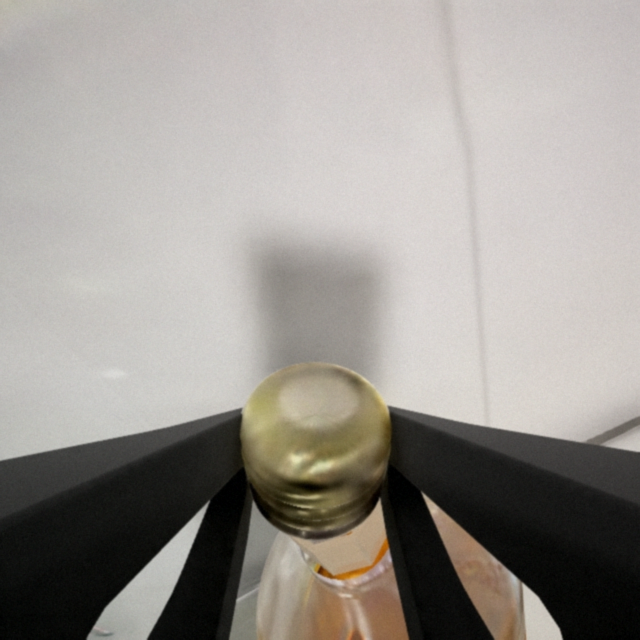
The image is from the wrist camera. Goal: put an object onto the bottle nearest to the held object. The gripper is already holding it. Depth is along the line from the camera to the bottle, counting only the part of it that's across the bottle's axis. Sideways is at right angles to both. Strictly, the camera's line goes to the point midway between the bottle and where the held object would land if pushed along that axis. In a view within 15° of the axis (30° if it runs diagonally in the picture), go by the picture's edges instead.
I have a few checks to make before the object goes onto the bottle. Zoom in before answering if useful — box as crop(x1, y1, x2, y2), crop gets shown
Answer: crop(170, 380, 410, 620)
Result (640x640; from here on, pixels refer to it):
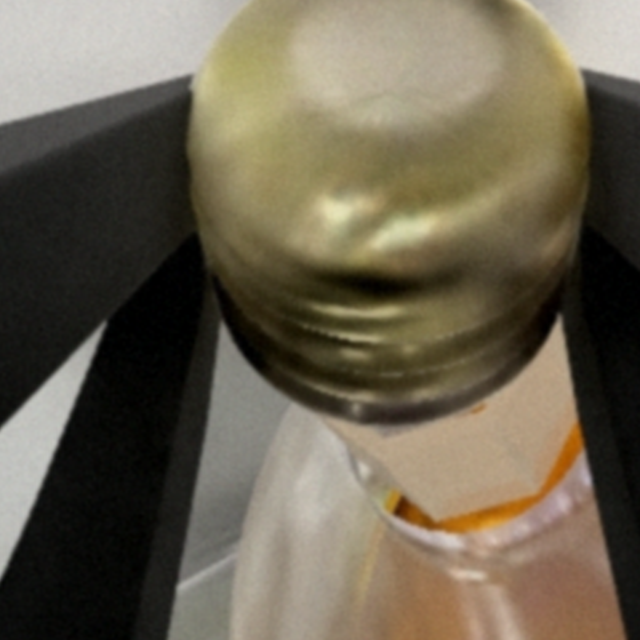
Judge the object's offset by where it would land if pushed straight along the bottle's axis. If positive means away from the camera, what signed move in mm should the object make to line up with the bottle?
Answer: -2 mm
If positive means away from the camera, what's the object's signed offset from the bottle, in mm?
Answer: +2 mm
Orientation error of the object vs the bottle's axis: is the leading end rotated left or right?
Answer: Left
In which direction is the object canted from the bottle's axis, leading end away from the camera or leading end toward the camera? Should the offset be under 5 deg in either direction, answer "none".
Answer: Away
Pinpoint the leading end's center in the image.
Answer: (390, 231)
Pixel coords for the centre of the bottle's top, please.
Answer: (416, 303)
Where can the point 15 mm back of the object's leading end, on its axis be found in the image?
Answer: (394, 124)
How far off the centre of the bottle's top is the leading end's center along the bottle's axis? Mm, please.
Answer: 8 mm
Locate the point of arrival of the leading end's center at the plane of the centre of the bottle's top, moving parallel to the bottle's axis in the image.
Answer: (418, 276)
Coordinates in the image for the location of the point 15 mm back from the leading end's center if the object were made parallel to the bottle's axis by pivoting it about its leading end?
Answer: (322, 127)
